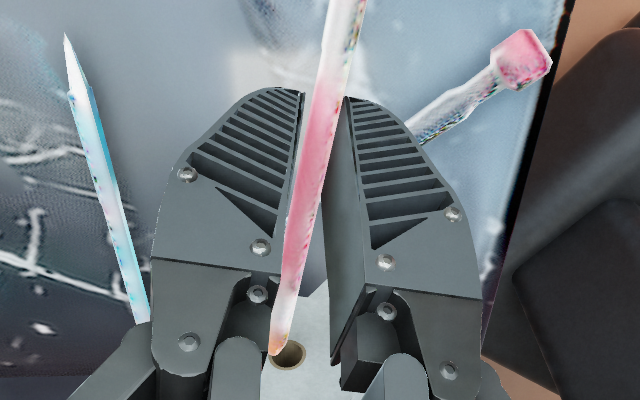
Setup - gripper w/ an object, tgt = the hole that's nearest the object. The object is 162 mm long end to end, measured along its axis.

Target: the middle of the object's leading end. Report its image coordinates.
[272, 350]
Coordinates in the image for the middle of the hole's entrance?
[287, 354]
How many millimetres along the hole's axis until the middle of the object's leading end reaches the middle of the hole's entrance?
5 mm
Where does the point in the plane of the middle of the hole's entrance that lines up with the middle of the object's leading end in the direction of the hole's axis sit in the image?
[273, 360]
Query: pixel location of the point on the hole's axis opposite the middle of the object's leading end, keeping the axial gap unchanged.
[286, 345]
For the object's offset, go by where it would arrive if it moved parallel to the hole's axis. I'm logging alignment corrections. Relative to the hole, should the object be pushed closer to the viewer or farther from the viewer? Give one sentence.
It should be pushed farther from the viewer.
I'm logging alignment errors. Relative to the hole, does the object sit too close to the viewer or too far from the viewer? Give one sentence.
It sits too close to the viewer.
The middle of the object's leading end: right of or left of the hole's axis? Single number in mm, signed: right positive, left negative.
-4
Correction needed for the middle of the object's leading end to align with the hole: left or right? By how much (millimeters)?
4 mm right
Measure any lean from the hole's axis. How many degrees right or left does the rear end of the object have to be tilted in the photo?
12° left.
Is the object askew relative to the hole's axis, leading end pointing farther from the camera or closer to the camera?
closer
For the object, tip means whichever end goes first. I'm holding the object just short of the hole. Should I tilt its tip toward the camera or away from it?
Away from the camera.
